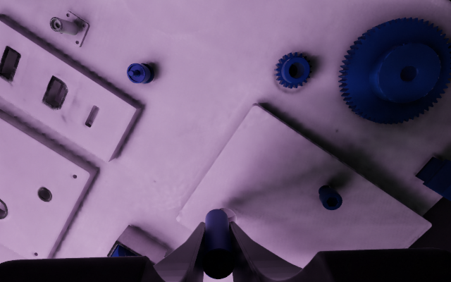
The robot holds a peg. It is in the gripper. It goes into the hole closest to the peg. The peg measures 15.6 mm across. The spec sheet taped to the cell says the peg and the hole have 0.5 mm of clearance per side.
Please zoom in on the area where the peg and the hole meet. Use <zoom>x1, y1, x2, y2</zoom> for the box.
<zoom>130, 142, 270, 282</zoom>
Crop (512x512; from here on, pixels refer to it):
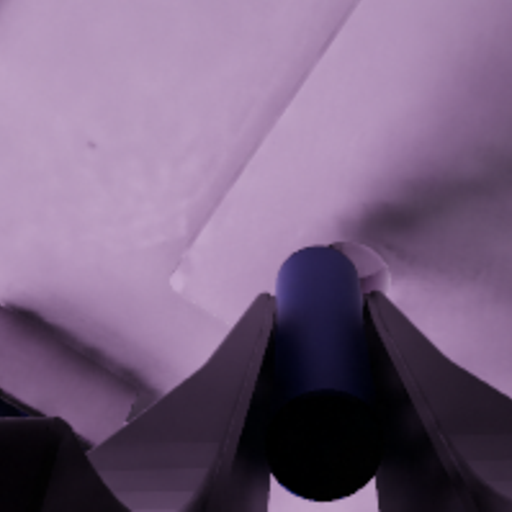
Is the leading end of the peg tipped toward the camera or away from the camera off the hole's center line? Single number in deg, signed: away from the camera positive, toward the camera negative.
11
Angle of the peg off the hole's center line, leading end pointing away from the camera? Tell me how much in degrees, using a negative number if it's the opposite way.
11
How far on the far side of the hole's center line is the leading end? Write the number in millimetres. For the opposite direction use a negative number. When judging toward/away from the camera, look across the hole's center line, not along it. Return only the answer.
-7.6
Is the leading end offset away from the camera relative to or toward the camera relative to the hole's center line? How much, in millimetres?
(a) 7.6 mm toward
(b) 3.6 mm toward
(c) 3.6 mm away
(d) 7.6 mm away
a
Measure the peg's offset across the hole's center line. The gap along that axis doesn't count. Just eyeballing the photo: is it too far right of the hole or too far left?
It's too far left.
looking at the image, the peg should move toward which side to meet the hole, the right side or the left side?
the right side
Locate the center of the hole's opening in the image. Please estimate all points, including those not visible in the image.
(347,279)
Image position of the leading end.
(317,285)
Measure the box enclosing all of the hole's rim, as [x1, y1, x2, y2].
[306, 242, 389, 315]
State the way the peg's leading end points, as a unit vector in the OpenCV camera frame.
[-0.06, -0.10, 0.99]
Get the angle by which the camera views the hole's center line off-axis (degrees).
33 degrees
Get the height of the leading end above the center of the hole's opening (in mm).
15.2 mm
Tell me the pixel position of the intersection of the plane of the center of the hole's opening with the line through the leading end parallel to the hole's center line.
(326,241)
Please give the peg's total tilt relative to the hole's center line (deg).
12 degrees
